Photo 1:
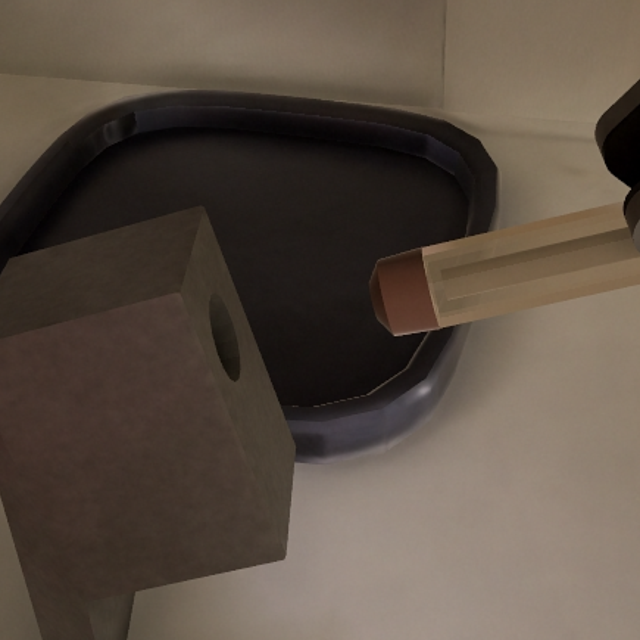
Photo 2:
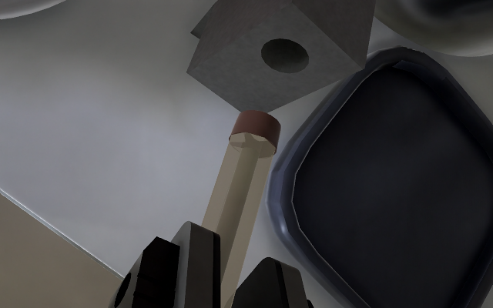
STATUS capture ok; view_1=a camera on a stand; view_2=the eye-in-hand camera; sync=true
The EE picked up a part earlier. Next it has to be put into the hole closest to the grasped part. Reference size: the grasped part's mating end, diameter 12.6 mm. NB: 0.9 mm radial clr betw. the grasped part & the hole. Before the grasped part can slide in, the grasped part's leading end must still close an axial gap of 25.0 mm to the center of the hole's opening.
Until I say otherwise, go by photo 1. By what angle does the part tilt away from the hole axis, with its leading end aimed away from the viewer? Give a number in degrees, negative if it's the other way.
-1.5

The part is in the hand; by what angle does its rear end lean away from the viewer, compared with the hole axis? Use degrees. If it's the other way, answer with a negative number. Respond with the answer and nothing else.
1.5

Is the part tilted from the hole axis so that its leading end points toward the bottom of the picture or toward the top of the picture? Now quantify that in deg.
up, 1.5°

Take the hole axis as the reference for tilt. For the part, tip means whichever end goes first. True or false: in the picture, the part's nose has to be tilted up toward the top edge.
False

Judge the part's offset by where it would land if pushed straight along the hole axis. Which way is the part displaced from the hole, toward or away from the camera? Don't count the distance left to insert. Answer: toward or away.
toward

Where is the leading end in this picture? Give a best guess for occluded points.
[373, 300]

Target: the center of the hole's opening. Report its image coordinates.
[225, 337]

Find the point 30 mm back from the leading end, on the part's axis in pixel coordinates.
[569, 256]

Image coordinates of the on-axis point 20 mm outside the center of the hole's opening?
[345, 306]

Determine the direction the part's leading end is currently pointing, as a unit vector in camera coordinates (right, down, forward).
[-0.96, 0.22, 0.17]

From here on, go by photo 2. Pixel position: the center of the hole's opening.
[284, 56]

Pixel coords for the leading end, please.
[261, 117]

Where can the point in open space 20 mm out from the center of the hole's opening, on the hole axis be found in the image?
[269, 109]

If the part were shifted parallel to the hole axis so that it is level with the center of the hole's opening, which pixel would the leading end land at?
[281, 49]

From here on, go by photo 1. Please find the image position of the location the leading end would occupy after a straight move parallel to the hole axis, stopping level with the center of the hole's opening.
[220, 339]
